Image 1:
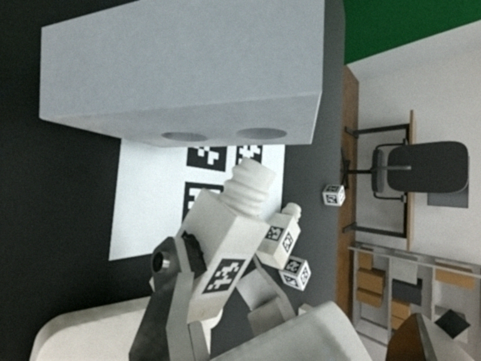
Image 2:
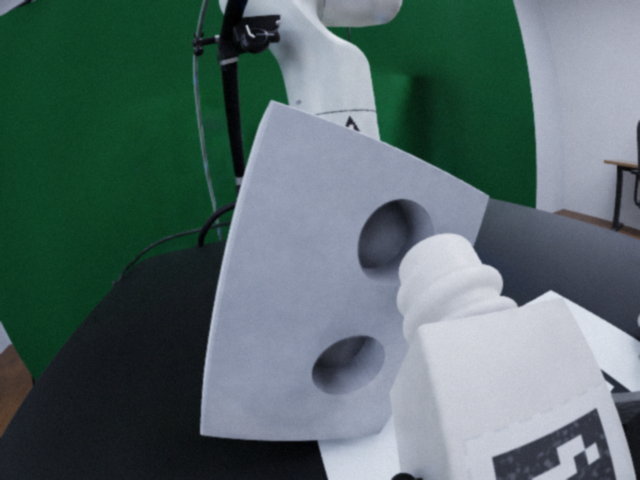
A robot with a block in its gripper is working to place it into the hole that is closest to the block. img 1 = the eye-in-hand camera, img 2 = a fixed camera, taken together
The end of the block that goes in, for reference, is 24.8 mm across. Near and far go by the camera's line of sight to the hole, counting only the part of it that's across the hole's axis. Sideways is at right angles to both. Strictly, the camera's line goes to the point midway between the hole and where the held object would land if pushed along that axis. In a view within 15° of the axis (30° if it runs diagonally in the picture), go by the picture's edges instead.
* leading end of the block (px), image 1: [260, 165]
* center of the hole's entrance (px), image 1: [260, 134]
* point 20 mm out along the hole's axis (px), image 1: [259, 173]
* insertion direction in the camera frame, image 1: [0.03, -1.00, 0.00]
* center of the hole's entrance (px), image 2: [398, 244]
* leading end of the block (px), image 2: [436, 263]
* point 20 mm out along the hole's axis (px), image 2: [442, 267]
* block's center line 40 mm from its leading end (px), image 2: [492, 421]
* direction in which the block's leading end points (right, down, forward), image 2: [-0.03, -0.65, 0.76]
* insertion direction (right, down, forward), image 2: [-0.28, -0.26, 0.93]
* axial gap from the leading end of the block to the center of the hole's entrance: 15.8 mm
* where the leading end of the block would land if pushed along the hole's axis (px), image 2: [403, 246]
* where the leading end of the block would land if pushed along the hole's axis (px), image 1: [261, 135]

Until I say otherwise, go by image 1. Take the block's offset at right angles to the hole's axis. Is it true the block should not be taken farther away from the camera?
Yes

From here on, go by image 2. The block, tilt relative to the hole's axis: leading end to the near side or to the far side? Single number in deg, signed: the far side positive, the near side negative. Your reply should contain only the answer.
+1

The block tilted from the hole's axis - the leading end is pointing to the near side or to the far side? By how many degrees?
far side, 1°
